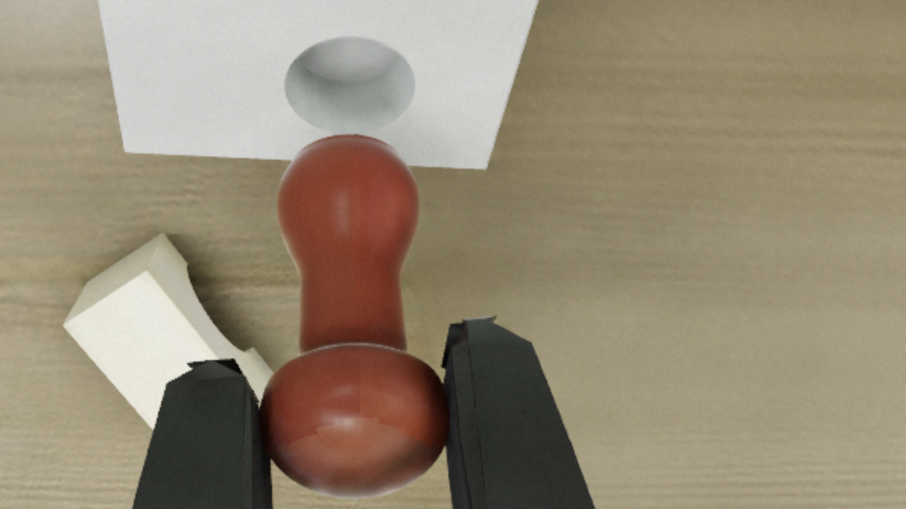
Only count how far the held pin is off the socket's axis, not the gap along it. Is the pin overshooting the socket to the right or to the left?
left
